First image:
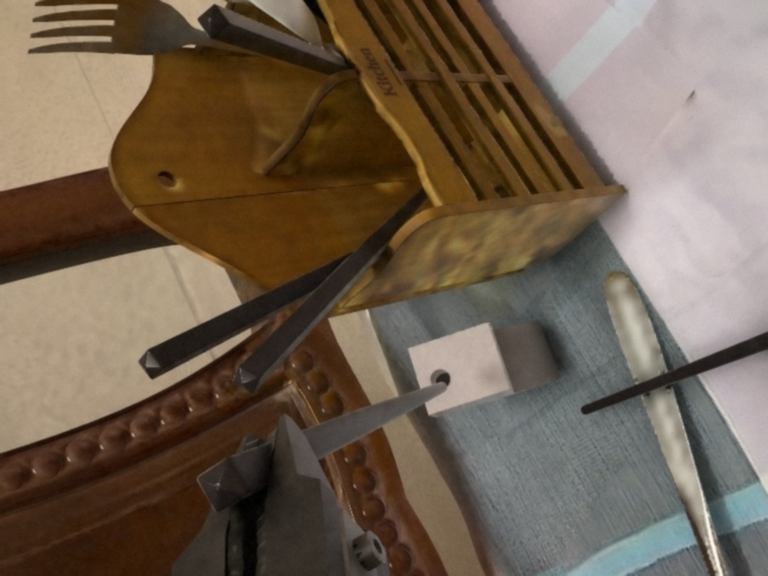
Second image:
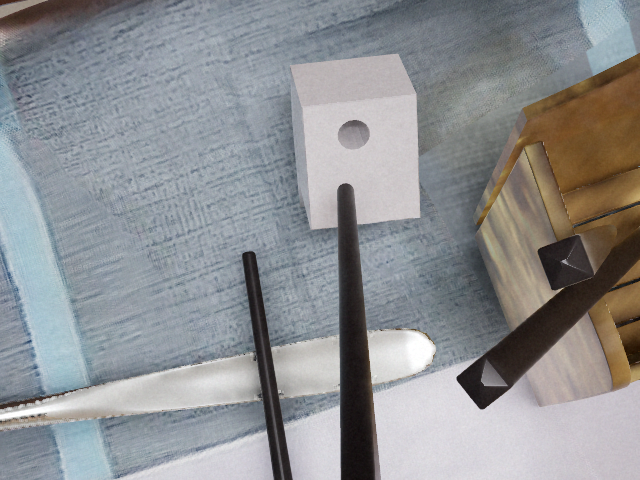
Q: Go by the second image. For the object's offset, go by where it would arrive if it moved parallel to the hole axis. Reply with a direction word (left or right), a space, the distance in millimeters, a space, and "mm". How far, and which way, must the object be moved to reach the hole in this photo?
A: right 6.6 mm

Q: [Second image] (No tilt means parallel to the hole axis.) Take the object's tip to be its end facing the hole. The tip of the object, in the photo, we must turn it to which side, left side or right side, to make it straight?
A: left

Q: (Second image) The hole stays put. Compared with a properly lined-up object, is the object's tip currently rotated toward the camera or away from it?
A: The tip is rotated 6° away from the camera.

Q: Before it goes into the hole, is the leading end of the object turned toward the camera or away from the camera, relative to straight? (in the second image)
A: away

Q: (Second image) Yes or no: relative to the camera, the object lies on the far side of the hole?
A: Yes
